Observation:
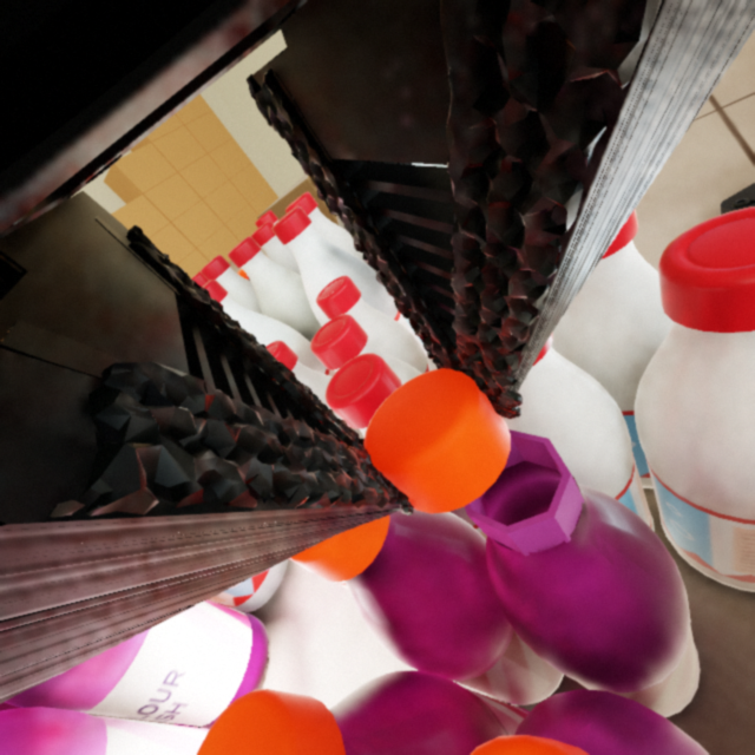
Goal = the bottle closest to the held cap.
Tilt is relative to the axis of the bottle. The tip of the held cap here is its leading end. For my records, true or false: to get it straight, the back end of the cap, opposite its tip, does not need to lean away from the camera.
True

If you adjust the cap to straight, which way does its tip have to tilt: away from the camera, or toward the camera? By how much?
Away from the camera, 8 degrees

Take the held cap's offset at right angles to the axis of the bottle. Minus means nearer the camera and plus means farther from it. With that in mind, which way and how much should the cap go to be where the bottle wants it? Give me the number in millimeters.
-10 mm

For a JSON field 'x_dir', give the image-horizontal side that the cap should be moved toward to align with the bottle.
right

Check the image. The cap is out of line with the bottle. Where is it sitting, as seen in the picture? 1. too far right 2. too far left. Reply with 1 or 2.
2
